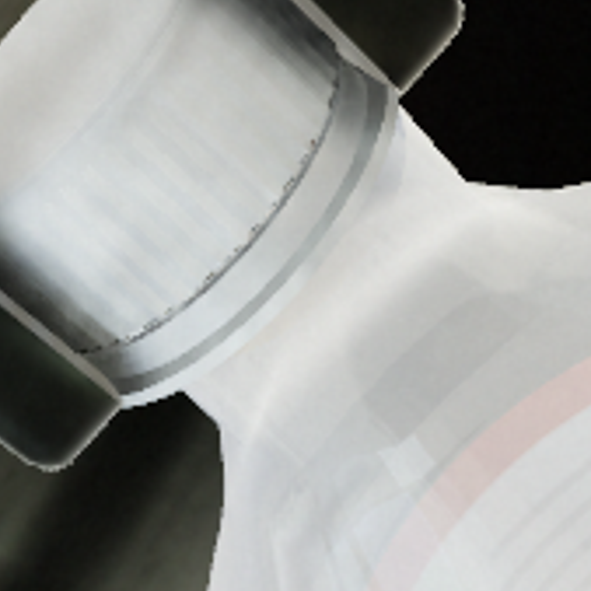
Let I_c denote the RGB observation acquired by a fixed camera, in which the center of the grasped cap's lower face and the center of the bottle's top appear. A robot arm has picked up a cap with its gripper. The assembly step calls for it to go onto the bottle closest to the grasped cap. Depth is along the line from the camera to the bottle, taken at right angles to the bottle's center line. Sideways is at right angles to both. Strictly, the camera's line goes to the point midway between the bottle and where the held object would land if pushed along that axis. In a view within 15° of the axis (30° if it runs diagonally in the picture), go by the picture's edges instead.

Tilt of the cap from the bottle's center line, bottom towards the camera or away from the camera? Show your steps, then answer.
If it were straight, the cap would be seen about 53° from end-on
It's seen about 67° from end-on
Its tail end leans 67 - 53 = 14° away from the camera, so its bottom points towards the camera
So: Towards
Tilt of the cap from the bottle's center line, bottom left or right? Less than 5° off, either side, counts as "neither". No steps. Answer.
neither
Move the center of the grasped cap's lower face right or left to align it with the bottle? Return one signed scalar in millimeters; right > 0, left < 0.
+1.6
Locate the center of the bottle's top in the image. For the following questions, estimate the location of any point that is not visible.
(354, 318)
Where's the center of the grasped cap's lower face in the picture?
(237, 235)
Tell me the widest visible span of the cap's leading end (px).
442 px
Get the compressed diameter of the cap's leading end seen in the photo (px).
169 px
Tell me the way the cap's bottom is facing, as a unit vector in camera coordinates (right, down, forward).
[0.72, 0.55, 0.42]
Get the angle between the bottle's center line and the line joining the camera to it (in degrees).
50°
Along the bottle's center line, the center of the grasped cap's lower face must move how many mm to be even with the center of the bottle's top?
12.1 mm
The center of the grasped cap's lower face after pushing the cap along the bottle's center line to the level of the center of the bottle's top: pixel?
(339, 338)
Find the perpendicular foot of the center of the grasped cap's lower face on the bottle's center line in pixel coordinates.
(252, 214)
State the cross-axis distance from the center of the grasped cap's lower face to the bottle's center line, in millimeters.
1.6 mm
